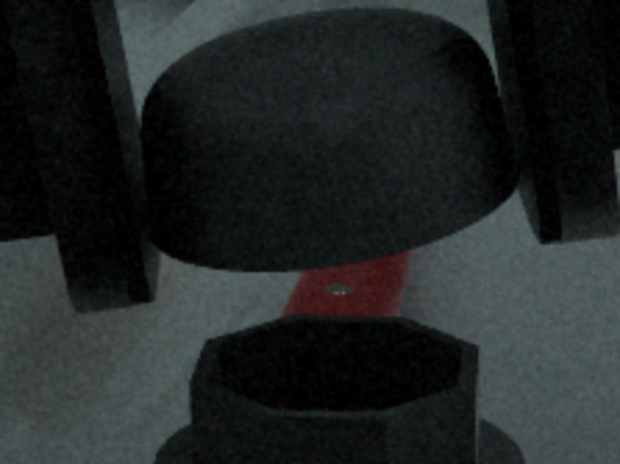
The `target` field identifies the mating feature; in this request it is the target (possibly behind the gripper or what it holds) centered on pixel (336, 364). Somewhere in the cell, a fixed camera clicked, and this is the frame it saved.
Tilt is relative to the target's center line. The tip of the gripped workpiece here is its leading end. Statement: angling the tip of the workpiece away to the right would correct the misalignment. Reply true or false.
false
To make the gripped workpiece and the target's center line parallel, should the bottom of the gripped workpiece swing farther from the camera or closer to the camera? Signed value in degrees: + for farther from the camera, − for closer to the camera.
-3.3
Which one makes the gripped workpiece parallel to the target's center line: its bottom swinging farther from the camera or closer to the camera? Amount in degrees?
closer, 3.3°
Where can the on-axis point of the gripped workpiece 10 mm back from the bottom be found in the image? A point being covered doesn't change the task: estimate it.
(312, 80)
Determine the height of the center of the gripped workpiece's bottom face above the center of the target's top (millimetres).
14.3 mm
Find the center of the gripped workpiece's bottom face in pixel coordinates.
(331, 194)
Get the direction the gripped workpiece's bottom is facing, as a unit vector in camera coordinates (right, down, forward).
[0.18, 0.92, 0.34]
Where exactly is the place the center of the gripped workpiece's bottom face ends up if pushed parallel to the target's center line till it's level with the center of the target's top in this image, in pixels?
(334, 356)
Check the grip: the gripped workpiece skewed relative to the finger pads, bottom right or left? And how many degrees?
0.0°
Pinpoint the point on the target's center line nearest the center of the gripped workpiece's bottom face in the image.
(333, 201)
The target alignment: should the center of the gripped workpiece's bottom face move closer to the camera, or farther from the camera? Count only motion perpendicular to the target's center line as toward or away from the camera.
closer
